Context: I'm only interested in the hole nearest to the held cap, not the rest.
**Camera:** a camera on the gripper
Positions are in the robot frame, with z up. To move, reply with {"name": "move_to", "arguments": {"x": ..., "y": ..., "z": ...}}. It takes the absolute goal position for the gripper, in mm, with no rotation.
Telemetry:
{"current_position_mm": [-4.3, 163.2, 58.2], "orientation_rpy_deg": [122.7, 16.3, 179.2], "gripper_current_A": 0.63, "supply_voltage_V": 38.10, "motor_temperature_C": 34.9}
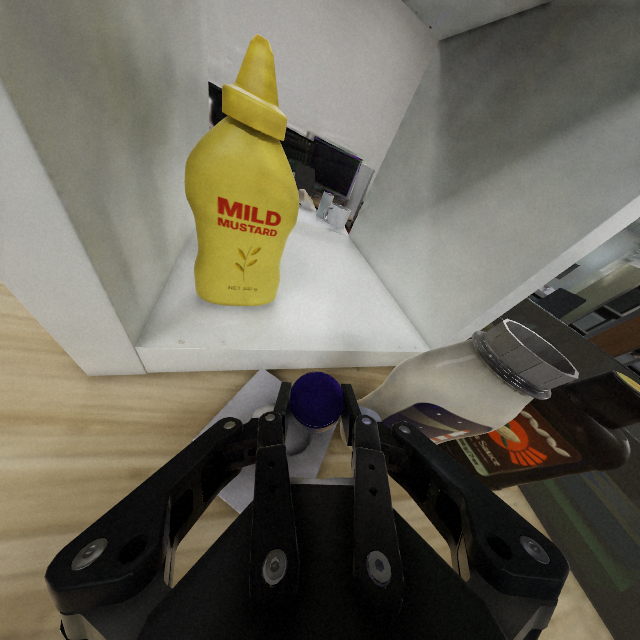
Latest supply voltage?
38.10 V
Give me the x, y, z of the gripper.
[-4.3, 163.2, 58.2]
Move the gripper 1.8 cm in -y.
{"name": "move_to", "arguments": {"x": -4.3, "y": 145.2, "z": 58.2}}
